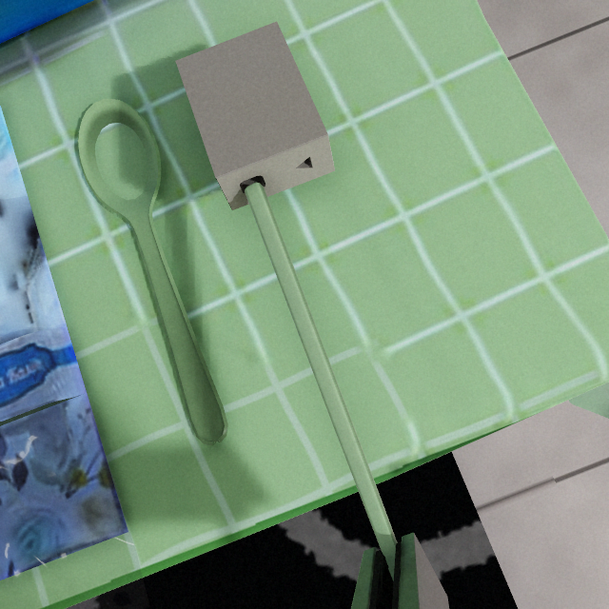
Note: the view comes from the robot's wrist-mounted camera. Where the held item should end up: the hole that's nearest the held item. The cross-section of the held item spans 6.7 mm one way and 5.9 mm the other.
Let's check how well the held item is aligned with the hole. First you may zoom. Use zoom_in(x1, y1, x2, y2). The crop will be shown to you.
zoom_in(200, 150, 300, 250)
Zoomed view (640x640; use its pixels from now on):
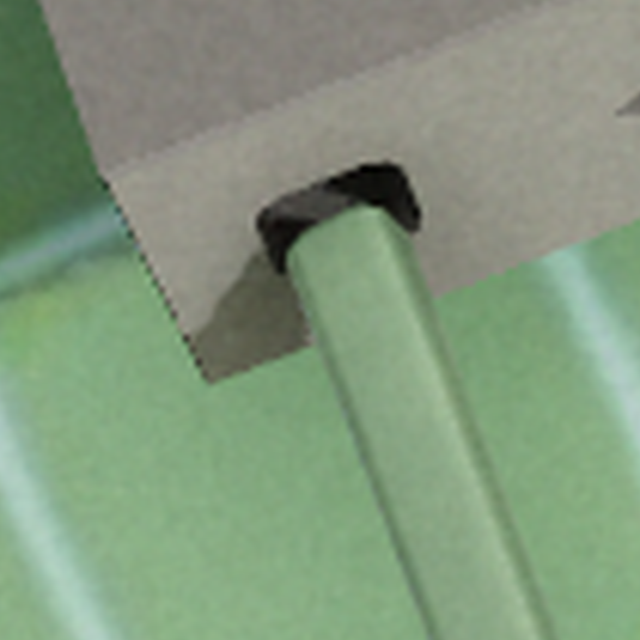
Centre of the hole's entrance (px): [339, 221]
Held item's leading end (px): [342, 235]
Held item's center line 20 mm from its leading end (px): [451, 522]
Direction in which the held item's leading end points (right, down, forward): [-0.34, -0.88, 0.35]
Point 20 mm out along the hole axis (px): [441, 497]
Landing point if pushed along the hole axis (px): [336, 218]
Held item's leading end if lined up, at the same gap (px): [345, 237]
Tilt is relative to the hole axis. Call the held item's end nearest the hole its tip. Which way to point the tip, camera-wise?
Away from the camera.
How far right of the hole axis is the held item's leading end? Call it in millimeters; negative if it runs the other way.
-0.1
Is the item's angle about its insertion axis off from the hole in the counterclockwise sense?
Yes.
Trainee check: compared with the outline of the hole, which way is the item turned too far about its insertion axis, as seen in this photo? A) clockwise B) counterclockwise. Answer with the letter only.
B
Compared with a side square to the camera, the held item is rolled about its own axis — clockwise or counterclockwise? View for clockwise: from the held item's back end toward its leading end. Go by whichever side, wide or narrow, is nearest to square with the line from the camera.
Counterclockwise
